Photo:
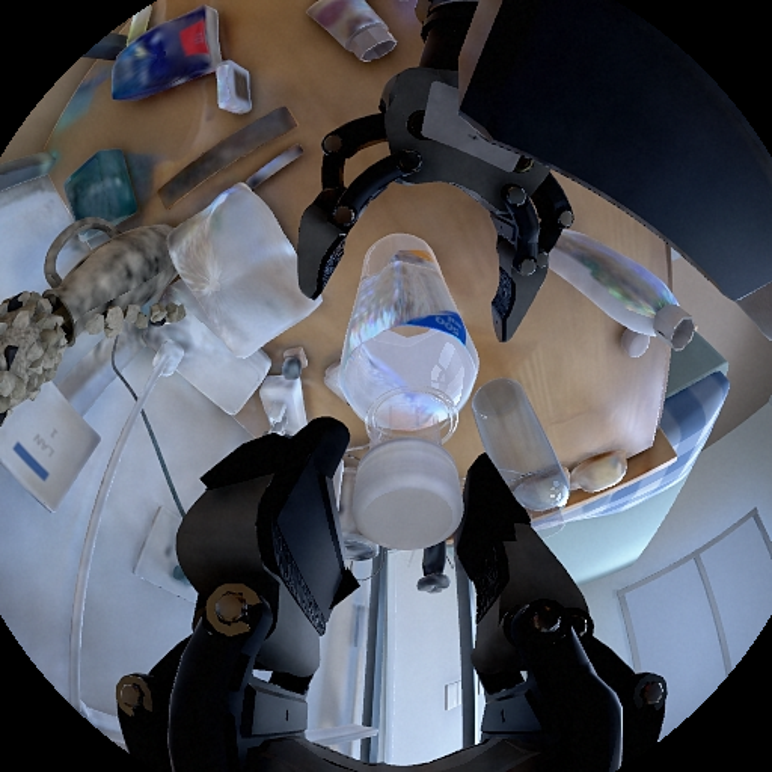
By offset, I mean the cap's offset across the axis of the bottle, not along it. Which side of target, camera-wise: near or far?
Near.
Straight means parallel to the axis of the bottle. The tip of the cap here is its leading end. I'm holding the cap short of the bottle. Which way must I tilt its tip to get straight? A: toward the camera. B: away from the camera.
A
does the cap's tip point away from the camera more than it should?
yes
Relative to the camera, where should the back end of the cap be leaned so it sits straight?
Away from the camera
